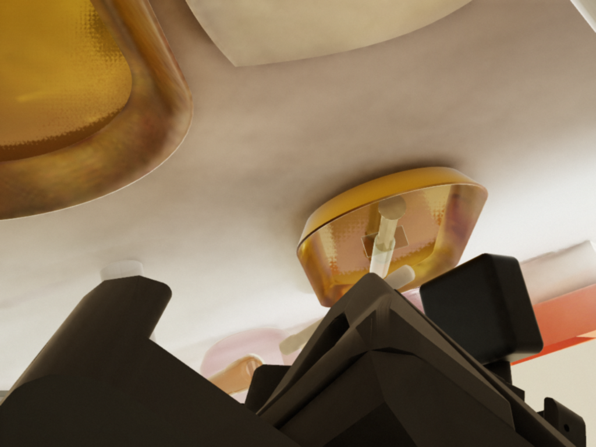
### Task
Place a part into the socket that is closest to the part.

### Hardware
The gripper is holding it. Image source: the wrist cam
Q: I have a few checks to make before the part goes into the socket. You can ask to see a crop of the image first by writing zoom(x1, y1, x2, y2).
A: zoom(200, 310, 320, 430)
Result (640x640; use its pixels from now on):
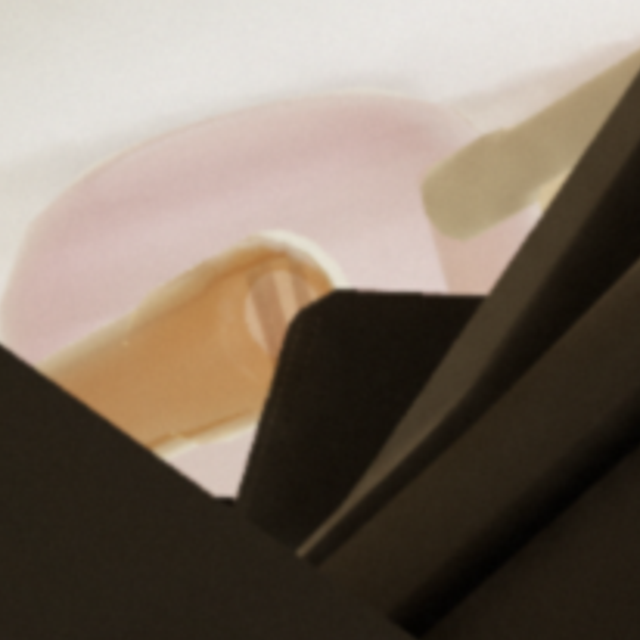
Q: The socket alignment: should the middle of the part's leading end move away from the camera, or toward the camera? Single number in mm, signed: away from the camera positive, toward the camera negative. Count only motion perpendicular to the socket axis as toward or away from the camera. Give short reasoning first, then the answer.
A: Leading end at (454, 202), socket at (283, 317)
Gap along the axis ≈ 14.7 mm
Pushed straight in, it lands at (309, 295)
Its miss has a component of 33.2 px away from the camera
Scale that way ≈ 15.87 px/mm
Offset = 33.2 / 15.87 = 2.1 mm
Answer: -2.1
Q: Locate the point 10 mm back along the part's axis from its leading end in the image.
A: (564, 134)
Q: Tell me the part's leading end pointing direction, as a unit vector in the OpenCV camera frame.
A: [-0.54, 0.45, 0.71]
